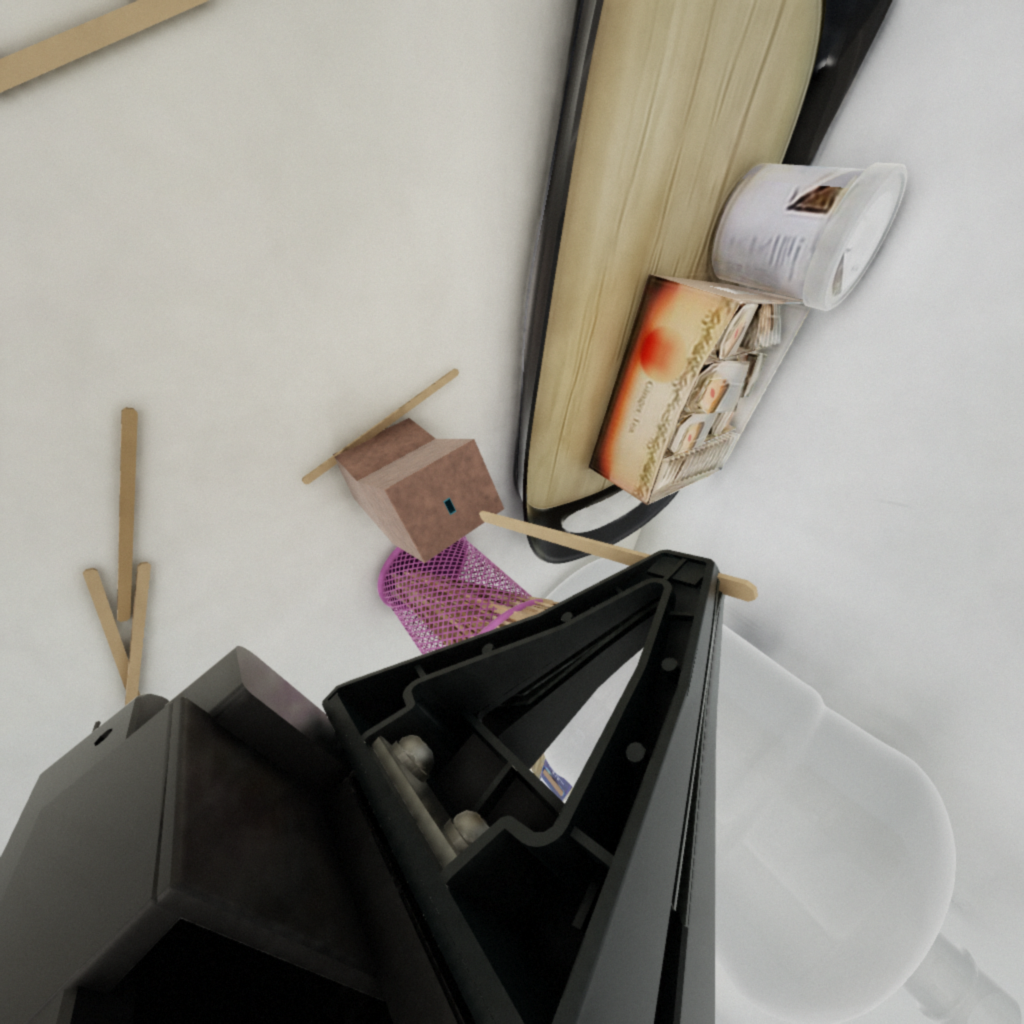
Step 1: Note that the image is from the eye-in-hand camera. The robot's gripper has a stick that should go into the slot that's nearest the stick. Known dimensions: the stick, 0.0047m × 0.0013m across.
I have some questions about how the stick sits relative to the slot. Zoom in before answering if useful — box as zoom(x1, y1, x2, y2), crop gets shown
zoom(420, 440, 530, 550)
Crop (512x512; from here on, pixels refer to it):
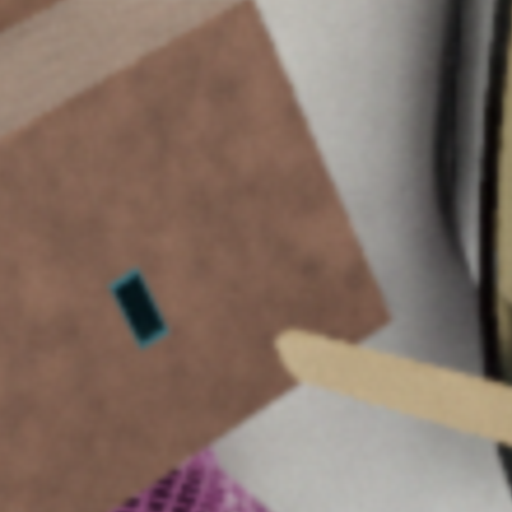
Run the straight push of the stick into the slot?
Yes. It's lined up and straight, so slide it straight in.
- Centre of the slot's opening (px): (139, 308)
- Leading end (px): (286, 352)
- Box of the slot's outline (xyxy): [113, 274, 164, 343]
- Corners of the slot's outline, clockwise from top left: (113, 289), (138, 274), (164, 328), (140, 343)
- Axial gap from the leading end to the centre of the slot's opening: 30 mm
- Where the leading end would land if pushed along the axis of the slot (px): (136, 307)
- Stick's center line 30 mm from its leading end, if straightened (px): (485, 411)
